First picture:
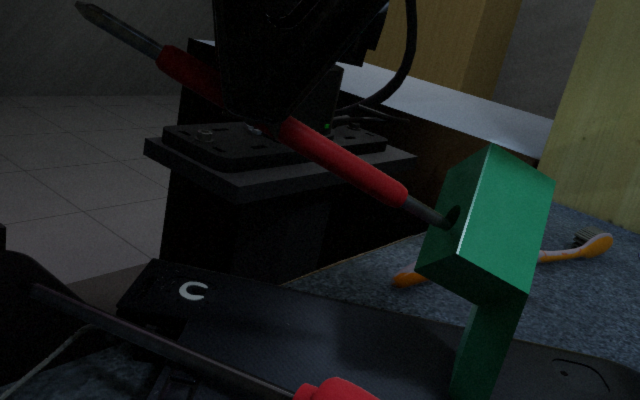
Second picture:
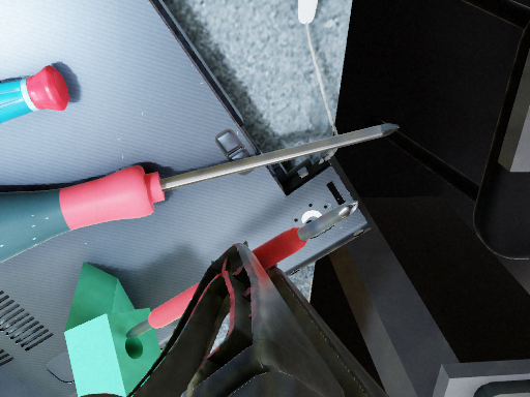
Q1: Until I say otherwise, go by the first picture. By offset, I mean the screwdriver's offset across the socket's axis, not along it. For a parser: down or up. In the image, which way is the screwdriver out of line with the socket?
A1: down

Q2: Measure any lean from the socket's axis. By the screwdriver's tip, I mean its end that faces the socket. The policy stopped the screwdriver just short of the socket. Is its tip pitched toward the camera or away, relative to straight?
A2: Its tip is pitched away from the camera.

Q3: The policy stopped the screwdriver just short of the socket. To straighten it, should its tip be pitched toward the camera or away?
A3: Its tip should be pitched toward the camera.

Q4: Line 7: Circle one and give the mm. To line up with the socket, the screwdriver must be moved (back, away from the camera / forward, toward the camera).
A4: Back, away from the camera, 4 mm

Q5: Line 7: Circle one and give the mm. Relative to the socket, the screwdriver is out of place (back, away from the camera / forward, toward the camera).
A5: Forward, toward the camera, 4 mm

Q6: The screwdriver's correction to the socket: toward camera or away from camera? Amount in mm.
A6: Away from camera, 4 mm.
